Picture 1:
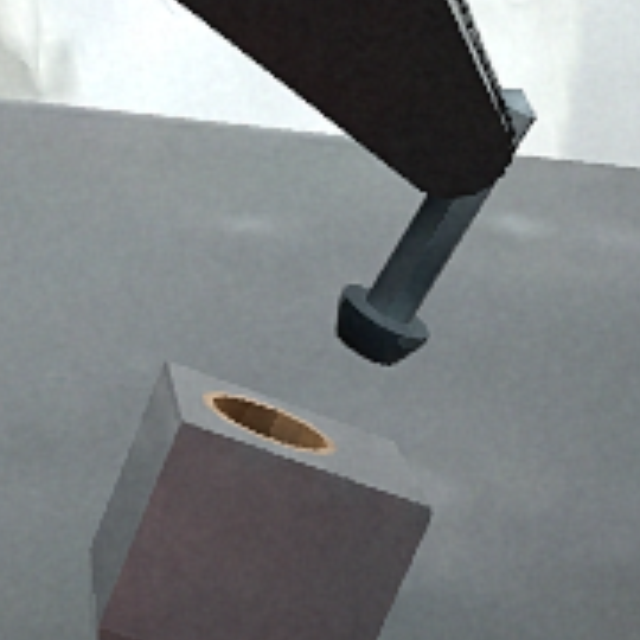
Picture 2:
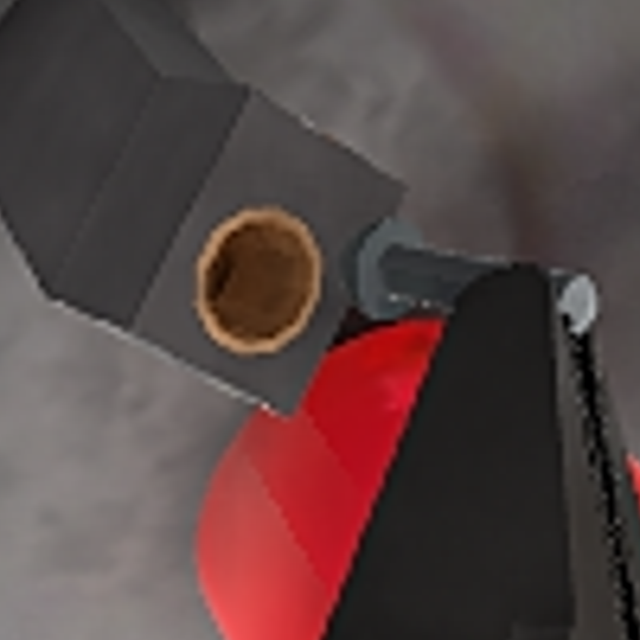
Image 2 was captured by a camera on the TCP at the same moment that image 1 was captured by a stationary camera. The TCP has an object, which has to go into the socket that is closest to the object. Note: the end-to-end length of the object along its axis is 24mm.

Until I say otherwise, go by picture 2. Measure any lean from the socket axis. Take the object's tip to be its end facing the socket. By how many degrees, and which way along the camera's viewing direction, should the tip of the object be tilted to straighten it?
11° away from the camera
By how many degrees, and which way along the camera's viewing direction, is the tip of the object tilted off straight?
11° toward the camera
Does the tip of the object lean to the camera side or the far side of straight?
It leans to the camera side, by 11°.
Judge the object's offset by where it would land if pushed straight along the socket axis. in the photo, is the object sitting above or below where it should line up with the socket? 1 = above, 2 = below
1
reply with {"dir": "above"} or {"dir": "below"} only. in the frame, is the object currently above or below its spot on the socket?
{"dir": "above"}
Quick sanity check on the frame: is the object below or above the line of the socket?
Above
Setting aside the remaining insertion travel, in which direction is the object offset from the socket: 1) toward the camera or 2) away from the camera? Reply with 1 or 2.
2
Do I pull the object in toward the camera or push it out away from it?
Pull it in toward the camera, 3.2 mm.
